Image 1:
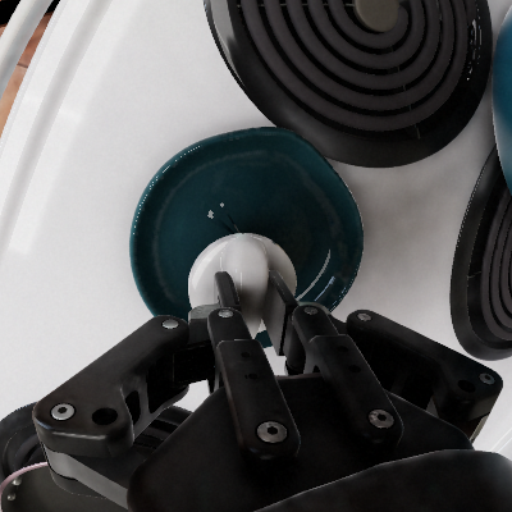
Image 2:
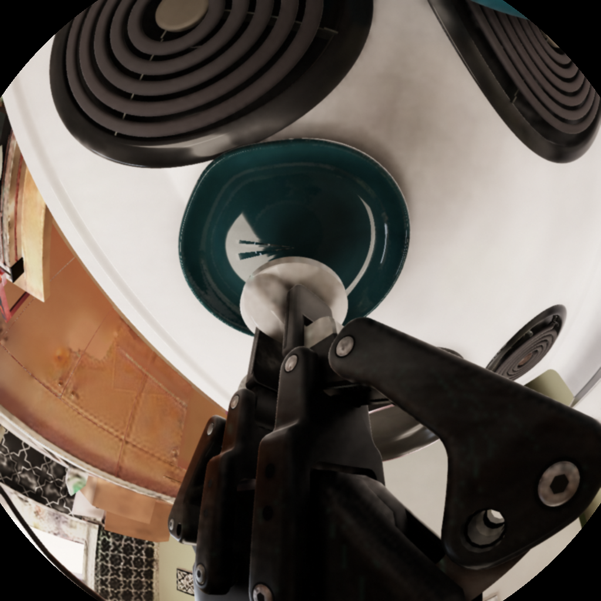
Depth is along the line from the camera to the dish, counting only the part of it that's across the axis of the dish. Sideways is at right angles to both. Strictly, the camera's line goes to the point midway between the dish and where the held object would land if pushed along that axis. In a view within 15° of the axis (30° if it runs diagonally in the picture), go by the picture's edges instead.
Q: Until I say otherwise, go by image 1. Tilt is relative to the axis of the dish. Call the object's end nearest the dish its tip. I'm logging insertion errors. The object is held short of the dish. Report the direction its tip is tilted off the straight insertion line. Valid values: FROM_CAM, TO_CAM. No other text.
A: FROM_CAM

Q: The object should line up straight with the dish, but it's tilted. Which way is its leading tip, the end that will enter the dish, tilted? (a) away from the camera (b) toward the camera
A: a

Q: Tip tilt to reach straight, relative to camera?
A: 3° toward the camera.

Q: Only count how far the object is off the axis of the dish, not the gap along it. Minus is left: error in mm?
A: -12.5 mm
